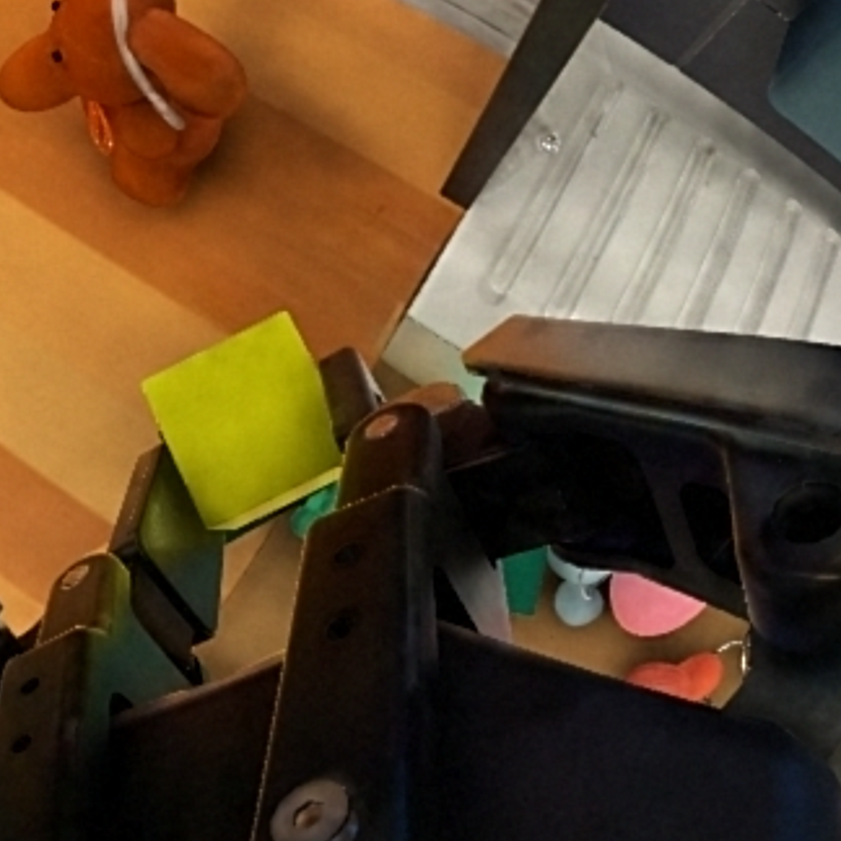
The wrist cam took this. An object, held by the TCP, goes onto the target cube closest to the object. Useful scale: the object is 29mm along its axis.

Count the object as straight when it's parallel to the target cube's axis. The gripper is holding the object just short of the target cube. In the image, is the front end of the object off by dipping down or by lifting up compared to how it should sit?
down
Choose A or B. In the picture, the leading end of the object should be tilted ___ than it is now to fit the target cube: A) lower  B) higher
B
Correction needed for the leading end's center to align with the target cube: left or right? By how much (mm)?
5 mm left
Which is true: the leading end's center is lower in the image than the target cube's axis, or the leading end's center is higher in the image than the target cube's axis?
Higher
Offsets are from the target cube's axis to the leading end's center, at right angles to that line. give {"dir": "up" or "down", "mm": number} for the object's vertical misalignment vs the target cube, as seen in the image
{"dir": "up", "mm": 4}
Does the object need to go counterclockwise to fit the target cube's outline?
Yes
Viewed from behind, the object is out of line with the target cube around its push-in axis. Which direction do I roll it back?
Counterclockwise
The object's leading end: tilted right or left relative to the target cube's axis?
Right
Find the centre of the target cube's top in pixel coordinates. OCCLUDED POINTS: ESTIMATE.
(246, 457)
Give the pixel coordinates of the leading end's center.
(265, 438)
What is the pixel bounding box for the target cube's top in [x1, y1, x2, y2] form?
[155, 366, 338, 547]
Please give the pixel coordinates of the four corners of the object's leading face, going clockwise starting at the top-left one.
(175, 408), (297, 348), (359, 468), (233, 530)
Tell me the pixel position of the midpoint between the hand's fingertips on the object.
(265, 434)
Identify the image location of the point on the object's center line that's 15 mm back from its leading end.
(257, 429)
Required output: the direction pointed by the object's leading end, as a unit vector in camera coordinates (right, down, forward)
[0.08, 0.29, 0.95]
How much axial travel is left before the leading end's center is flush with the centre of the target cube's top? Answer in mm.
Hard to tell from nearly end-on: probably 0 to 14 mm. A look from the side would settle it.
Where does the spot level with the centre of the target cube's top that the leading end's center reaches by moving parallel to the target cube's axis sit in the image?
(267, 438)
